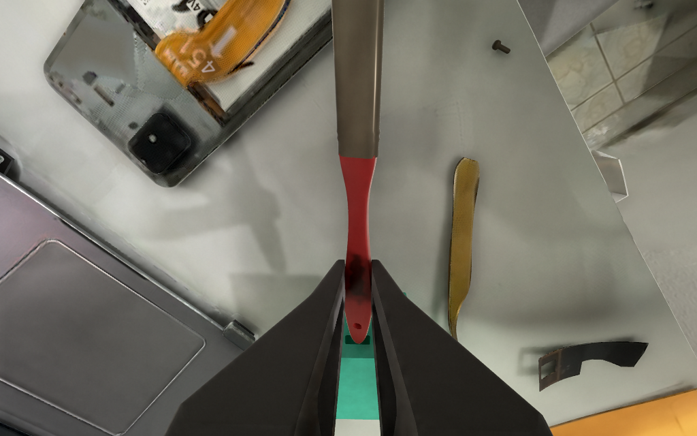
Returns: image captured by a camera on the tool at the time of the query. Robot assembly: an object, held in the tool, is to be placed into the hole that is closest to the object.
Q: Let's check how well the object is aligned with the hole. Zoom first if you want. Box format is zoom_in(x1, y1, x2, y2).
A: zoom_in(310, 250, 440, 380)
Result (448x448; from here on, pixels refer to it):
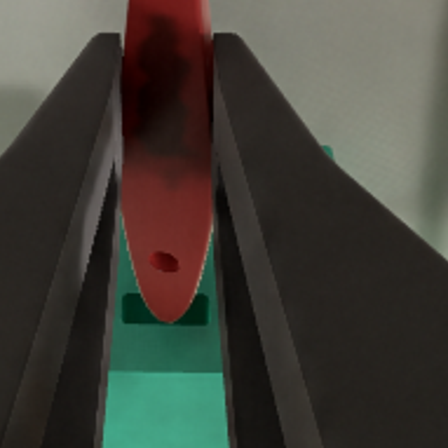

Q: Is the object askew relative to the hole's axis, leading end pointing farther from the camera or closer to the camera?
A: Farther

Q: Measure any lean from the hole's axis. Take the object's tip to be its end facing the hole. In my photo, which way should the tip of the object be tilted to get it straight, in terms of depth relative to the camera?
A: Toward the camera

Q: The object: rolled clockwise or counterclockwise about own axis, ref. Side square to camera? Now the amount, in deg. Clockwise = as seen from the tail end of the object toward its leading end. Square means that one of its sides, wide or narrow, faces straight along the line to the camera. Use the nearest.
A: 14 degrees clockwise

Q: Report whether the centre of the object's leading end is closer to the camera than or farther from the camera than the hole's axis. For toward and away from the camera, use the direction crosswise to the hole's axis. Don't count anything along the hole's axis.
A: Closer

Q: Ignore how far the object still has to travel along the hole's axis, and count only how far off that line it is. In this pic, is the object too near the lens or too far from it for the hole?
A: Too near

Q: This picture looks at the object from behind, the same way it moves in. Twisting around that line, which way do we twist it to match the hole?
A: Counterclockwise.

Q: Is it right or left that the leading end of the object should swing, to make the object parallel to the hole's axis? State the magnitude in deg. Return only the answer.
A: 0 degrees

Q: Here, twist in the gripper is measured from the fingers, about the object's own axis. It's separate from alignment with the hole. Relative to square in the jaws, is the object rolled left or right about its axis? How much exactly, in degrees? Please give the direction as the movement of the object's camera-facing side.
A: 14 degrees left

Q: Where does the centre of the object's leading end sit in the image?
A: x=168, y=309

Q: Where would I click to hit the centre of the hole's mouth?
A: x=165, y=308

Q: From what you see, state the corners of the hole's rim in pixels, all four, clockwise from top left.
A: x=122, y=292, x=209, y=293, x=211, y=325, x=120, y=324

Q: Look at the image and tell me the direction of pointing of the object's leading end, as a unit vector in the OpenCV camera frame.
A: [0.02, 0.83, 0.55]

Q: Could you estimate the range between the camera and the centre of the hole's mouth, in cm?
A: 15.2 cm

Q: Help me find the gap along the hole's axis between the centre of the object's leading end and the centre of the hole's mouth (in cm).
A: 0.26

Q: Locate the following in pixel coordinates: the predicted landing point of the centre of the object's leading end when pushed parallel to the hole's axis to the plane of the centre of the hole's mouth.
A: x=168, y=321

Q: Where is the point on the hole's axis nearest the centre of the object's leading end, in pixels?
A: x=165, y=296
